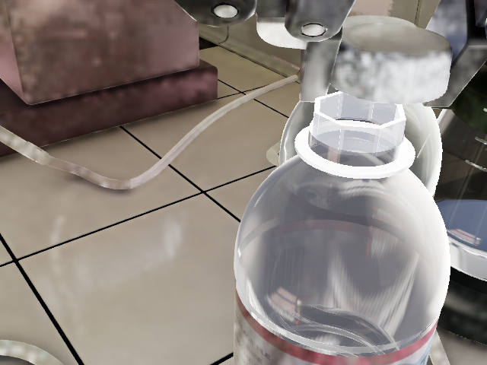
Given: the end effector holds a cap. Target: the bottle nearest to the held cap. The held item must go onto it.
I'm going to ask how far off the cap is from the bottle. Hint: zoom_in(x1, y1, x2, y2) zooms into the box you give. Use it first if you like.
zoom_in(217, 0, 487, 270)
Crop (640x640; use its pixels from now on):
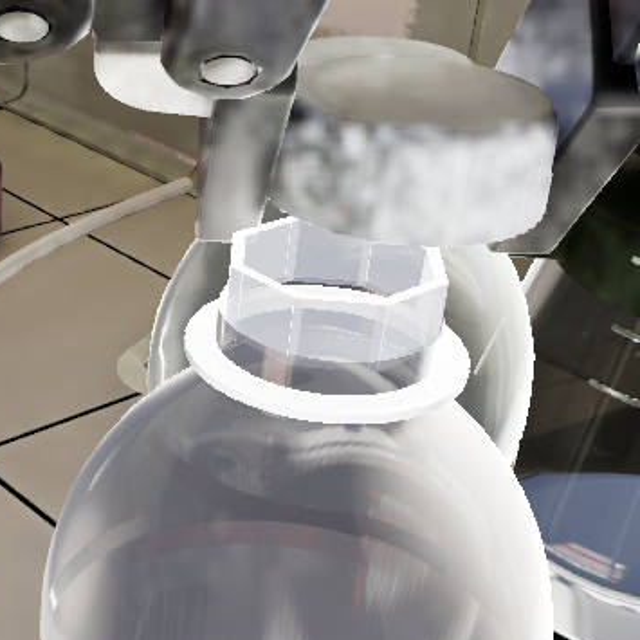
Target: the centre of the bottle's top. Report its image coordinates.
(337, 256)
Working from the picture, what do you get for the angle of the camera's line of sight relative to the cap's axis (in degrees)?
70
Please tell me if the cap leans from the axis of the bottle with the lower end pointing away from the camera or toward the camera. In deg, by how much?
0 deg
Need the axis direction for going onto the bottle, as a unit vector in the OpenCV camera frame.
[-0.02, 0.85, 0.52]
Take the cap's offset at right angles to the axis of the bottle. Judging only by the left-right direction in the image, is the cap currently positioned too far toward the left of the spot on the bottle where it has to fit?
No
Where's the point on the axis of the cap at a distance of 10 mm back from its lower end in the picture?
(413, 102)
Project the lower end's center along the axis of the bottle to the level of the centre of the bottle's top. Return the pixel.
(389, 253)
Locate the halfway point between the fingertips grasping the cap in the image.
(370, 170)
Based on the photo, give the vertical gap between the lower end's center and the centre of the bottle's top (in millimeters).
7
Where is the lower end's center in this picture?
(399, 194)
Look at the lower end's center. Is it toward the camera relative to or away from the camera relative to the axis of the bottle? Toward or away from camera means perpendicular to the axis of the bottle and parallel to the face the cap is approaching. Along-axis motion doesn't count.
Away
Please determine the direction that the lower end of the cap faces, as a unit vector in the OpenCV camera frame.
[-0.02, 0.86, 0.51]
